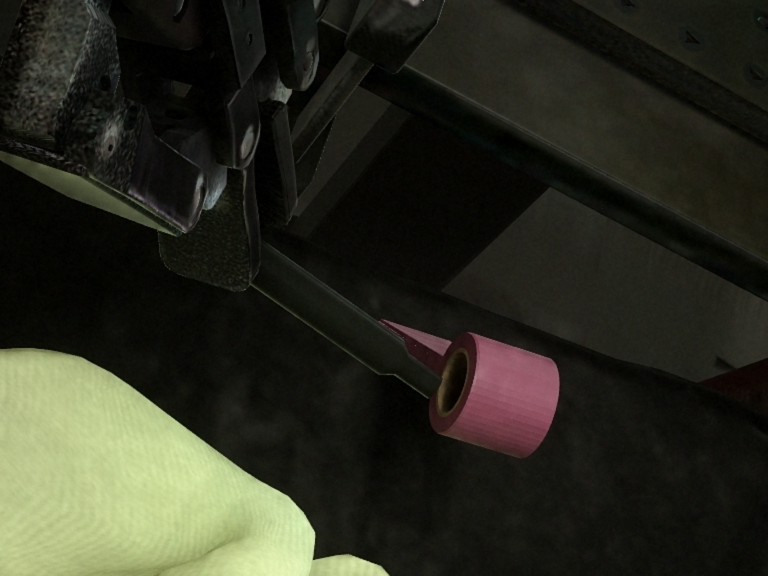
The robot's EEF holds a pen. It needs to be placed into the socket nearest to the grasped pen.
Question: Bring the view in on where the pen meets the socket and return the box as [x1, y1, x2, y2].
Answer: [300, 280, 520, 500]
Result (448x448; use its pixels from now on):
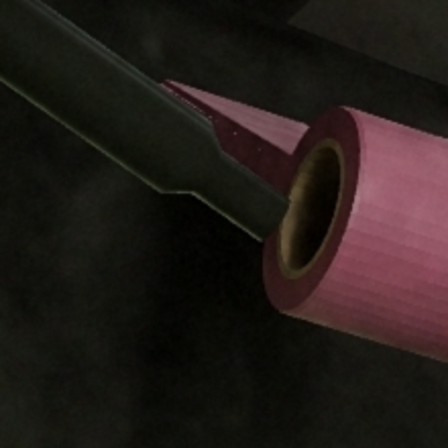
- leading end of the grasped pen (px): [274, 219]
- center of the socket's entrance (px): [310, 208]
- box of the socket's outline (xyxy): [281, 146, 340, 270]
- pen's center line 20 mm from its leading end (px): [136, 122]
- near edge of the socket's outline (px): [333, 215]
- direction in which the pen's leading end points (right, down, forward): [0.80, 0.57, 0.19]
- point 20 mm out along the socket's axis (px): [153, 159]
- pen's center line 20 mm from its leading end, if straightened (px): [118, 171]
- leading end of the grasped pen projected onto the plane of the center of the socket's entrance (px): [294, 225]
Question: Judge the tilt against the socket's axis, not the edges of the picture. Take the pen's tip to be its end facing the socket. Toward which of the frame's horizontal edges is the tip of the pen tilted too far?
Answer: Toward the bottom edge
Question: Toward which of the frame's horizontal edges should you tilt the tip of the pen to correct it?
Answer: Toward the top edge
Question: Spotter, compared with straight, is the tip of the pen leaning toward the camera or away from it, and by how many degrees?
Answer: Toward the camera, 6°
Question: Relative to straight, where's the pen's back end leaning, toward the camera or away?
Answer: It's leaning away from the camera.
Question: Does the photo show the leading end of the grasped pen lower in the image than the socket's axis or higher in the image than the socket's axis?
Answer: lower
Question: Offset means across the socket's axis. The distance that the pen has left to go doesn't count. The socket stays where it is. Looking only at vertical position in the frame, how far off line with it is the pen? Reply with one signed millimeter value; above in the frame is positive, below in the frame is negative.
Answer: -2.5 mm
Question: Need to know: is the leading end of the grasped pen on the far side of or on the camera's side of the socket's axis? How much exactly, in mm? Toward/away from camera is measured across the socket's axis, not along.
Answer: 3.2 mm to the far side
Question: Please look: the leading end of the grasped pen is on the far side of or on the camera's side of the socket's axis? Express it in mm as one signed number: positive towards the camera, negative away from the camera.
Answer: -3.2
